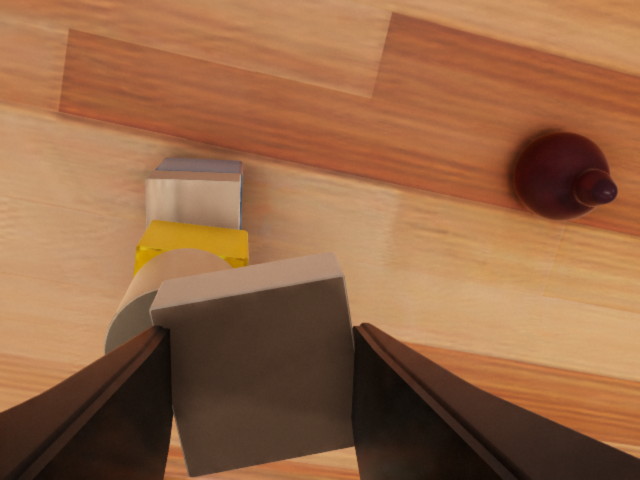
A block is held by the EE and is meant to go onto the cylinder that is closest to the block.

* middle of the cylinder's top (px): [176, 353]
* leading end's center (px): [263, 343]
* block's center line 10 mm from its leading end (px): [263, 367]
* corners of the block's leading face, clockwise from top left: [161, 280], [333, 250], [356, 401], [196, 431]
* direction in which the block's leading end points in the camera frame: [-0.10, -0.24, 0.97]
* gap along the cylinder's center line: 0.0228 m
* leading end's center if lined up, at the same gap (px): [163, 409]
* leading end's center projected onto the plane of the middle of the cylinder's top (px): [260, 297]
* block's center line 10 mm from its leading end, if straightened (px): [265, 369]
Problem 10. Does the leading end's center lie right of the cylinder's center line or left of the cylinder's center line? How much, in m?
right, 0.0162 m
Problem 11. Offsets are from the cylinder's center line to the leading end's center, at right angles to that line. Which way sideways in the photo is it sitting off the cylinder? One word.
right
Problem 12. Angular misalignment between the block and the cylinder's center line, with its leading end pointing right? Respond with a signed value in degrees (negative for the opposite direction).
1
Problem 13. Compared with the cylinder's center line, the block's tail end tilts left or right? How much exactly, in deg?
left, 1 degree
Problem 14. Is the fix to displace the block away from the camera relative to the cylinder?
Yes
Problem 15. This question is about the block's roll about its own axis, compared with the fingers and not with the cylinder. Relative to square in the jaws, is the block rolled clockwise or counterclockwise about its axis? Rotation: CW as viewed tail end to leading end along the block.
counterclockwise
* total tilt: 2 degrees
